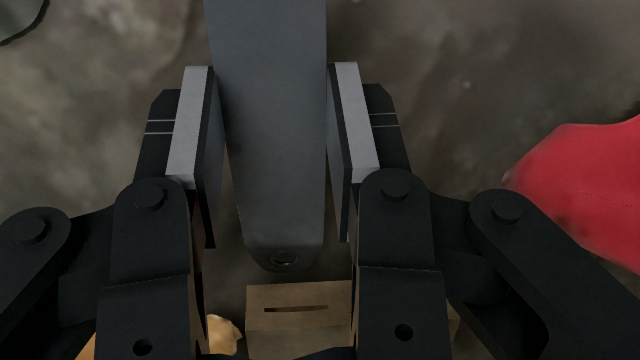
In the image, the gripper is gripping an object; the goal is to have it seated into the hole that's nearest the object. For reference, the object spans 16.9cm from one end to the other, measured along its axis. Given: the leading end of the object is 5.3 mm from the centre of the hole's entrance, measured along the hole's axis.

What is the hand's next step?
Swing the object's rear end 9 deg away from the camera, pivoting on its leading end. Move the object 3 mm right and 12 mm towards the camera. Then slide it straight in.
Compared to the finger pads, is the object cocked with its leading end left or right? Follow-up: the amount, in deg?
Right, 1 deg
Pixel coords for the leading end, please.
(286, 271)
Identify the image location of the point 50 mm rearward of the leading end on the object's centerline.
(280, 193)
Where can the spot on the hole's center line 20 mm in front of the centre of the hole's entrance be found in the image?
(295, 276)
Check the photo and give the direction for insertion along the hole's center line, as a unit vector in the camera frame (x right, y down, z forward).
[-0.01, 0.70, 0.71]
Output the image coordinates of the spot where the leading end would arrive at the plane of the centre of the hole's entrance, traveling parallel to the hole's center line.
(286, 280)
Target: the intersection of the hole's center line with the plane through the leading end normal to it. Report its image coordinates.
(296, 300)
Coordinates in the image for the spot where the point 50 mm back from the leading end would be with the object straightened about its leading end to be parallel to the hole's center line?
(281, 173)
